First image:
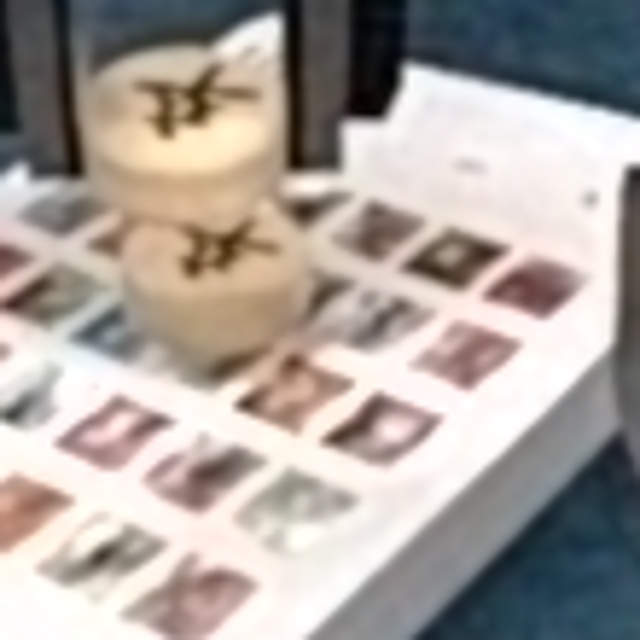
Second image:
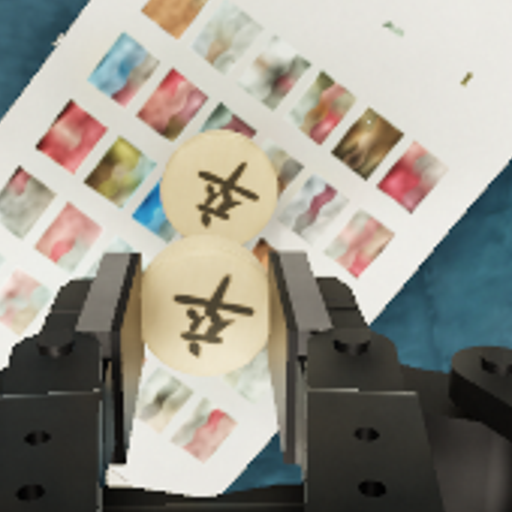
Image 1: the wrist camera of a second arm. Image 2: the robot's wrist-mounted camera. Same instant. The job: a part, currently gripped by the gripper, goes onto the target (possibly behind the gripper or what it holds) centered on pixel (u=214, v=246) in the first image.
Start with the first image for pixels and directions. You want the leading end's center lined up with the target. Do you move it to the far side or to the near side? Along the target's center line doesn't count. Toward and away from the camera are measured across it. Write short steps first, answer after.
Leading end at [186, 169], target at [214, 246]
Gap along the axis ≈ 21.7 mm
Pushed straight on, it lands at [191, 319]
Its miss has a component of 71.8 px to the near side
Scale that way ≈ 4.3 px/mm
Offset = 71.8 / 4.3 = 16.7 mm
Answer: far side
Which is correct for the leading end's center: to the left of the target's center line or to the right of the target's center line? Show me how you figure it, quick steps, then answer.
Leading end at [186, 169], target at [214, 246]
Gap along the axis ≈ 21.7 mm
Pushed straight on, it lands at [191, 319]
Its miss has a component of 25.2 px left
Scale that way ≈ 7.79 px/mm
Offset = 25.2 / 7.79 = 3.2 mm
Answer: left
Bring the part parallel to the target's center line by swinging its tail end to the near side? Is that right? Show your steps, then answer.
If it were straight, the part would be seen about 60° from end-on
It's seen about 55° from end-on
Its tail end leans 60 - 55 = 5° to the near side, so its leading end points to the far side
Answer: no
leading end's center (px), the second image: [205, 295]
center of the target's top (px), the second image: [219, 192]
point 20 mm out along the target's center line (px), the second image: [221, 208]
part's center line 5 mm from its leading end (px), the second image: [205, 305]
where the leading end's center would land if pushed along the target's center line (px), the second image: [205, 268]
